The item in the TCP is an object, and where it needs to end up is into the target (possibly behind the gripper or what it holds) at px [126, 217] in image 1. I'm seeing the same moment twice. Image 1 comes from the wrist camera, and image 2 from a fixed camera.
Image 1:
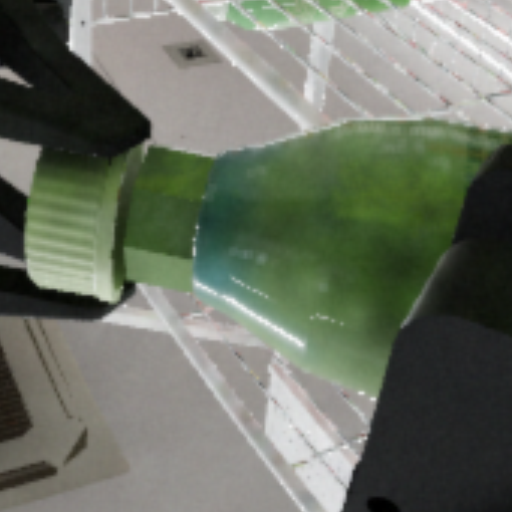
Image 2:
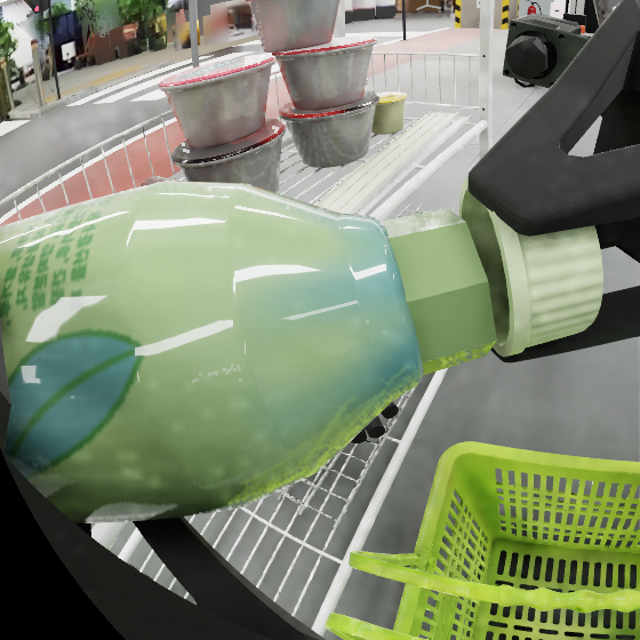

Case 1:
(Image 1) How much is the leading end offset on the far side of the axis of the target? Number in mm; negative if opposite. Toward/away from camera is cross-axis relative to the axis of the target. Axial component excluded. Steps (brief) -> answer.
Image 1: leading end at (143, 210), target at (126, 217)
Image 2: leading end at (466, 282), target at (482, 266)
Let g be the gap along the axis, d the offset away from image 1's camera, and s the offset downward in image 1
s ≈ -1.7 mm
In image 1 it looks 2.9 mm out along the axis: 0.99 g + 0.16 d = 2.9
In image 2 it looks 2.1 mm across the axis (down is positive): -0.97 d - 0.26 s = 2.1
Solving: g = 3.2 mm, d = -1.7 mm
=> -1.7

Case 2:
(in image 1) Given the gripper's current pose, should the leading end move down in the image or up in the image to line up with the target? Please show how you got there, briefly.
Leading end at (143, 210), target at (126, 217)
Gap along the axis ≈ 3.2 mm
Pushed straight in, it lands at (126, 208)
Its miss has a component of 9.1 px up in the image
Scale that way ≈ 5.35 px/mm
Offset = 9.1 / 5.35 = 1.7 mm
=> Down

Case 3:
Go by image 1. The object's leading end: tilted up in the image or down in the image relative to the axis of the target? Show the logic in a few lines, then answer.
Leading end at (143, 210)
50 mm back along its center line: (410, 258)
If it were straight, that would be at (410, 245)
The difference has a component of 13.0 px down in the image
At about 5.39 px/mm, that's 13.0 / 5.39 = 2.4 mm
Its tail end leans asin(2.4 / 50) = 3° that way, so its leading end points up in the image
=> Up

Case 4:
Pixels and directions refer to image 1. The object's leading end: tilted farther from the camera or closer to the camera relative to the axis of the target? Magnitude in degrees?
Farther, 4 degrees
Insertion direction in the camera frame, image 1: [-0.99, -0.13, -0.08]
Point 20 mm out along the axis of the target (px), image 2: (370, 288)
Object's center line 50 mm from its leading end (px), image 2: (195, 346)
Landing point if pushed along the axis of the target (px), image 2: (483, 278)

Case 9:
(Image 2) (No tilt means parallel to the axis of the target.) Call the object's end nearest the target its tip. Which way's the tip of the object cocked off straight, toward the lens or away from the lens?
Away

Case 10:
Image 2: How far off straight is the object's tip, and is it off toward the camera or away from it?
4°, away from the camera
